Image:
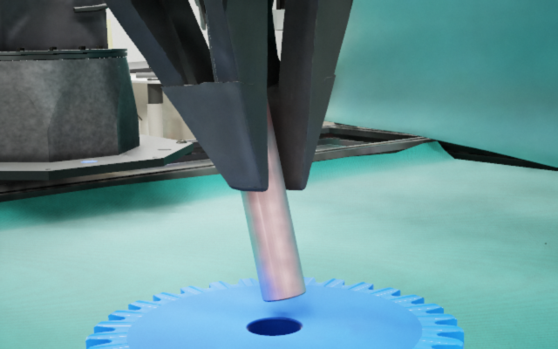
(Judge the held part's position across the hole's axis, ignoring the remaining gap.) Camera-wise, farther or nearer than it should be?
Farther
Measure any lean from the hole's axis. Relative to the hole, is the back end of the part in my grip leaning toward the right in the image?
No
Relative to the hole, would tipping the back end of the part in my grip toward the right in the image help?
Yes
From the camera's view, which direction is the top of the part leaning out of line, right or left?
Left
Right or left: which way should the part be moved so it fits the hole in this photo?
left
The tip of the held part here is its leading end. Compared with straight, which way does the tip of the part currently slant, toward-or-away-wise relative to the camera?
Toward the camera
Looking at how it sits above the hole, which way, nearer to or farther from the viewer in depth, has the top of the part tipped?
Away from the viewer
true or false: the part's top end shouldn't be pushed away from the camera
true
